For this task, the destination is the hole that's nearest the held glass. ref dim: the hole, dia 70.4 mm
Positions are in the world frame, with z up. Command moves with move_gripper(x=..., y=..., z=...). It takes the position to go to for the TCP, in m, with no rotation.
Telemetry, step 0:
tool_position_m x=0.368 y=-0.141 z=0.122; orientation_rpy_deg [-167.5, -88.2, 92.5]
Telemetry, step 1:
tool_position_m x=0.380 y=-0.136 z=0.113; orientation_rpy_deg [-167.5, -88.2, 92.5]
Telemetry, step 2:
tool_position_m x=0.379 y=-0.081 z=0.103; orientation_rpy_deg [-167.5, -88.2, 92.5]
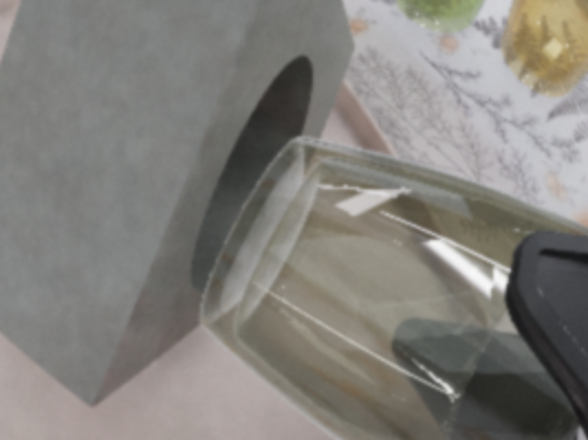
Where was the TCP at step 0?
x=0.368 y=-0.141 z=0.122
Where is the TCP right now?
x=0.379 y=-0.081 z=0.103
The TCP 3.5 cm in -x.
move_gripper(x=0.344, y=-0.081, z=0.103)
